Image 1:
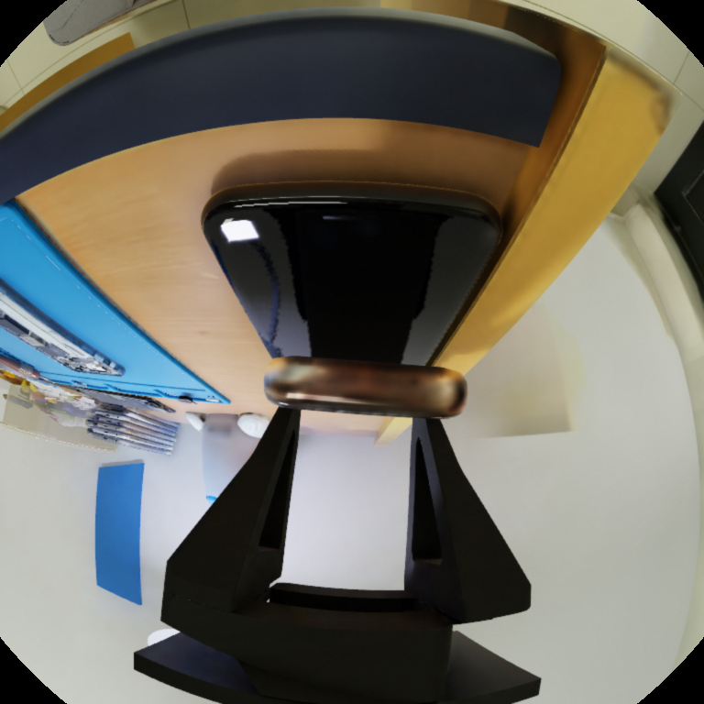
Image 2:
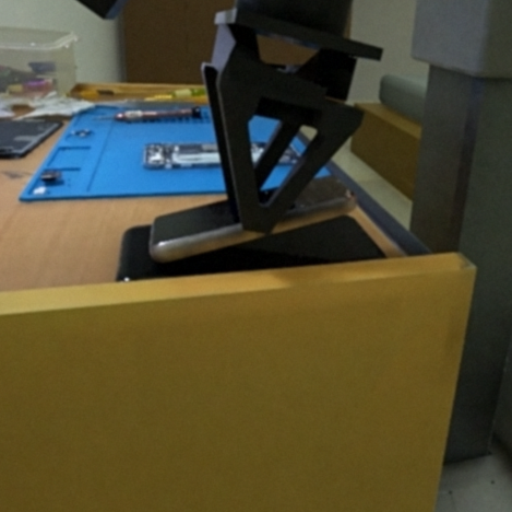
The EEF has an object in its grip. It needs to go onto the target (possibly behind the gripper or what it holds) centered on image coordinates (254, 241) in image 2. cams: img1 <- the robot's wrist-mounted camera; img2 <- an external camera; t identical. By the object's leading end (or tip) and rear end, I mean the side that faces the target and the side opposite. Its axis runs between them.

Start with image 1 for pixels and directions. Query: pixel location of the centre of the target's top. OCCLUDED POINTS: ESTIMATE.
(348, 348)

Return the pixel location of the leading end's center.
(359, 381)

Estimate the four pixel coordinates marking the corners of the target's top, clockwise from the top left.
(186, 210), (516, 219), (405, 397), (291, 393)

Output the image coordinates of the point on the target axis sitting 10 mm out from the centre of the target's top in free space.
(347, 373)

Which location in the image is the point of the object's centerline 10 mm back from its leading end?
(357, 408)

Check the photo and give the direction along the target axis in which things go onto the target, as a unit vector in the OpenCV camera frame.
[0.03, -0.92, 0.39]

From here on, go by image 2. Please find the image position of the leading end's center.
(256, 223)

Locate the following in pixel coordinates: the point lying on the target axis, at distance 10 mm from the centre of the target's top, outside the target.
(254, 225)

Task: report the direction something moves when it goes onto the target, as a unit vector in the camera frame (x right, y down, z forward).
[-0.07, 0.95, 0.31]

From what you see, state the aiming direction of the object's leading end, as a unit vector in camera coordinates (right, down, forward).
[0.15, 0.93, 0.33]

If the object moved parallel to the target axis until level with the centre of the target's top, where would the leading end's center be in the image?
(255, 244)

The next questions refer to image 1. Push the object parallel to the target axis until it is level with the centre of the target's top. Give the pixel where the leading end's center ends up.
(360, 349)

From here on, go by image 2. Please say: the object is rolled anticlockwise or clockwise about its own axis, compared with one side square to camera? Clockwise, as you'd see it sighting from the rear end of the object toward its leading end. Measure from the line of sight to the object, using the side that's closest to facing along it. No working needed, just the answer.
Anticlockwise

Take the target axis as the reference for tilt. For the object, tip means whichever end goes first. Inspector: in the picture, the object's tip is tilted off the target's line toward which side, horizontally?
Right

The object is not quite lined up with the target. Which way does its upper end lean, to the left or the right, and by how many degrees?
To the left, 13°

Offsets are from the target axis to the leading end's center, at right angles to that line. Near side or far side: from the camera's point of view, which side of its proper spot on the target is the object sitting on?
Near side

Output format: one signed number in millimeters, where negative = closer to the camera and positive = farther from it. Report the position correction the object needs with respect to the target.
4.4

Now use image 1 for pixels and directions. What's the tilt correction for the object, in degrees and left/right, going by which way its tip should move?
3° left

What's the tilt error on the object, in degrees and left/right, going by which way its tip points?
3° right

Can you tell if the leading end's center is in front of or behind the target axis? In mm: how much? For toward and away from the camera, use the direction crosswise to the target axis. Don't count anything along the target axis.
In front, 0.1 mm
